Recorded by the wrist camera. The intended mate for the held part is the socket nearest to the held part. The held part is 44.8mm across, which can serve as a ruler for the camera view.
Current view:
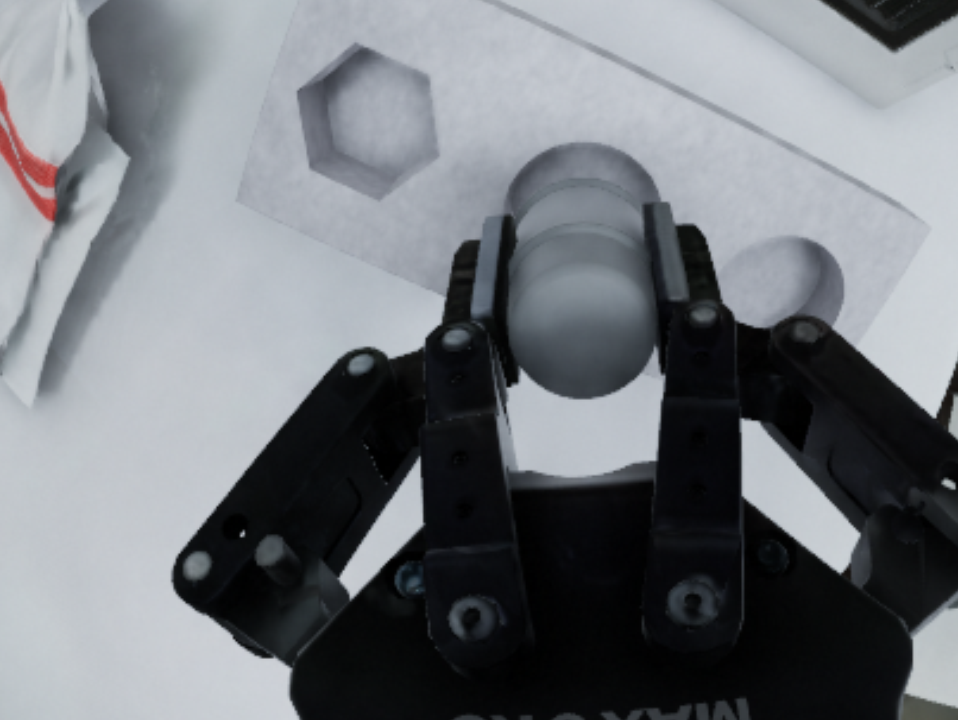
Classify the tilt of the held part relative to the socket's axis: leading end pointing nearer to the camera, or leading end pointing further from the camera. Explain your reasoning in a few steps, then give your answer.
Leading end at x=582, y=252
50 mm back along its center line: x=583, y=301
If it were straight, that would be at x=587, y=341
The difference has a component of 38.0 px nearer to the camera
At about 3.85 px/mm, that's 38.0 / 3.85 = 9.9 mm
Its back end leans asin(9.9 / 50) = 11° that way, so its leading end points further from the camera
=> Further
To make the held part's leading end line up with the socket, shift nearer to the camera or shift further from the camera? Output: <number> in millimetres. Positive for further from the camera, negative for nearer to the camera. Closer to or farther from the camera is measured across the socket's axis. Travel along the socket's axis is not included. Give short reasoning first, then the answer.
Leading end at x=582, y=252, socket at x=582, y=220
Gap along the axis ≈ 11.2 mm
Pushed straight in, it lands at x=581, y=237
Its miss has a component of 17.3 px further from the camera
Scale that way ≈ 3.01 px/mm
Offset = 17.3 / 3.01 = 5.7 mm
=> -5.7
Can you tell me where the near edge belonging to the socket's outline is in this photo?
x=578, y=141
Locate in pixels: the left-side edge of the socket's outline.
x=502, y=224
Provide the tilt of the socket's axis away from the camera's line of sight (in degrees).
21 degrees
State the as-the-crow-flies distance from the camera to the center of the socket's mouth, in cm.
20.3 cm
